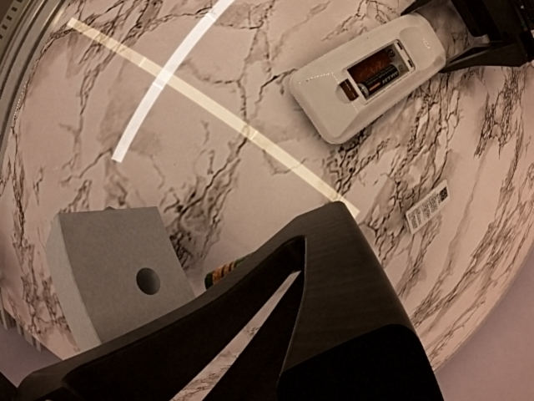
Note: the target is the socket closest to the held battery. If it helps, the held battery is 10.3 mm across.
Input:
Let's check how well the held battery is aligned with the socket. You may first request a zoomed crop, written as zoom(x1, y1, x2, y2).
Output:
zoom(120, 250, 260, 390)
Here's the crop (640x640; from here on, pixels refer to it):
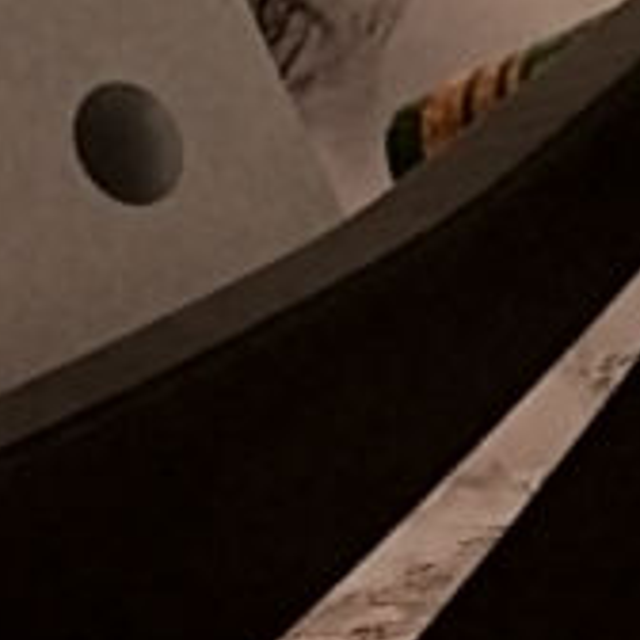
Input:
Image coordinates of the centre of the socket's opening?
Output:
(129, 143)
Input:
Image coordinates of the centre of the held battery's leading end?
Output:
(426, 166)
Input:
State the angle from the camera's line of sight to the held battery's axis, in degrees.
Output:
46 degrees
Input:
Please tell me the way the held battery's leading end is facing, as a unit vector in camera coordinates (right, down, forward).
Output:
[-0.79, 0.46, 0.40]
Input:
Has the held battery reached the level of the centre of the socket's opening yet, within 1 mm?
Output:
no
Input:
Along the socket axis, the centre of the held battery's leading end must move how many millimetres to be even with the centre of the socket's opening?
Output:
31.1 mm
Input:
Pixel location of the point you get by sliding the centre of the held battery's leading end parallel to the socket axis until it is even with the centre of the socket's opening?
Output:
(207, 248)
